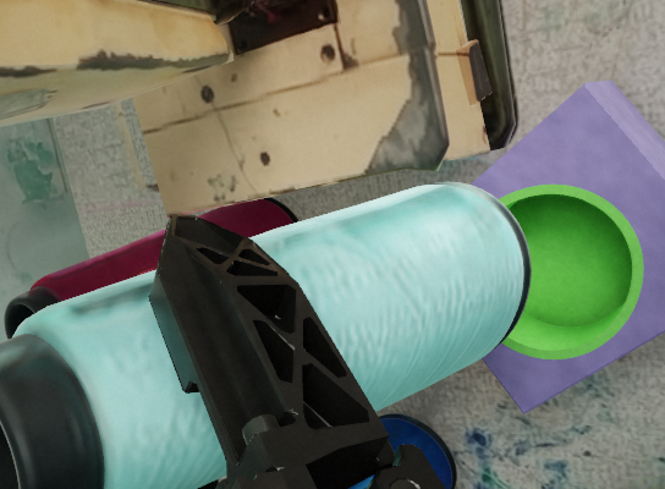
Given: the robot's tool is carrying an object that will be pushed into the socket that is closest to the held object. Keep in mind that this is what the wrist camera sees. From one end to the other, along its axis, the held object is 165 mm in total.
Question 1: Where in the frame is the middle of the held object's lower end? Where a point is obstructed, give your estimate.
[443, 271]
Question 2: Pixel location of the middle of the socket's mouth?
[545, 272]
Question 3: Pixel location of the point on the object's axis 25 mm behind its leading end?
[406, 285]
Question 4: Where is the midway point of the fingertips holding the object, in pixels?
[152, 305]
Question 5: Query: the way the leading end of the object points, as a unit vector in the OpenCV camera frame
[0.59, -0.16, 0.79]
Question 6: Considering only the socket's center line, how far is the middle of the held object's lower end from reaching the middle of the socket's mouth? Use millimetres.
61 mm
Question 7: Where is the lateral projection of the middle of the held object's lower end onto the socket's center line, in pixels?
[496, 315]
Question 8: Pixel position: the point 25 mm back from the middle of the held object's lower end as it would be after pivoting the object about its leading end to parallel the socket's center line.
[412, 290]
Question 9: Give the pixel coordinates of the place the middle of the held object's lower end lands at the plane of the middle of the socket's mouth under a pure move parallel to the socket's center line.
[499, 236]
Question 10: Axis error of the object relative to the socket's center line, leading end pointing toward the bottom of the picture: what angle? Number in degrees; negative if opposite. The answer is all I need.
2.7
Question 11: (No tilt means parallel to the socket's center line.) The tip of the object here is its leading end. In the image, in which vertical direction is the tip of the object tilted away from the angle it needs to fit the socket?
Down
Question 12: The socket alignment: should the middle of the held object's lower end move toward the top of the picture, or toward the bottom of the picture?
Down
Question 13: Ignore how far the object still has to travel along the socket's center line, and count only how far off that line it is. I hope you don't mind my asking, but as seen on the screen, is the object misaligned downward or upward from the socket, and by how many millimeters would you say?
Upward, 13 mm
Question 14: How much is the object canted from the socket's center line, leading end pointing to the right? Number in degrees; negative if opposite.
5.9
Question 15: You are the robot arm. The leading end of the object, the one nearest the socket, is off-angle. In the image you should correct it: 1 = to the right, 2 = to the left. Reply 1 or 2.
2
